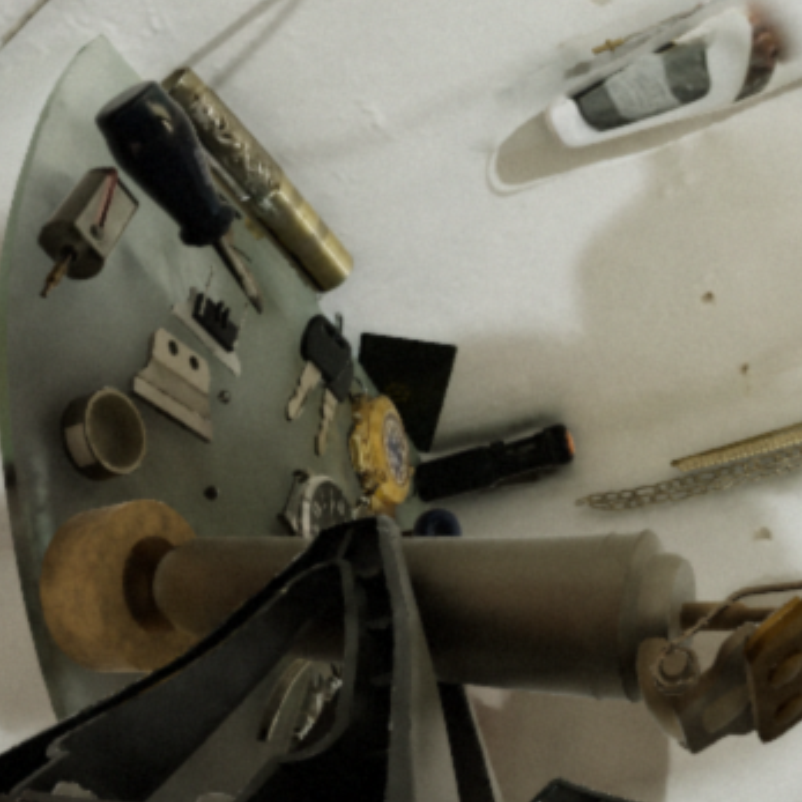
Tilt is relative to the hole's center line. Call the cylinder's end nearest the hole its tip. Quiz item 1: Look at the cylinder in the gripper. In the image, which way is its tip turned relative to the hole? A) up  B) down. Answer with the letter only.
A
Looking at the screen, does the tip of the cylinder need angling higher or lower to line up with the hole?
Lower
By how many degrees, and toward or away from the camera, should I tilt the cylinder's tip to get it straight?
16 degrees, toward the camera.
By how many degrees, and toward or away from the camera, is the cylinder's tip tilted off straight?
16 degrees, away from the camera.
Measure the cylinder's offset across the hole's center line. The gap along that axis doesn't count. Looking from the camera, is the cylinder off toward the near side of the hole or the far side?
Far side
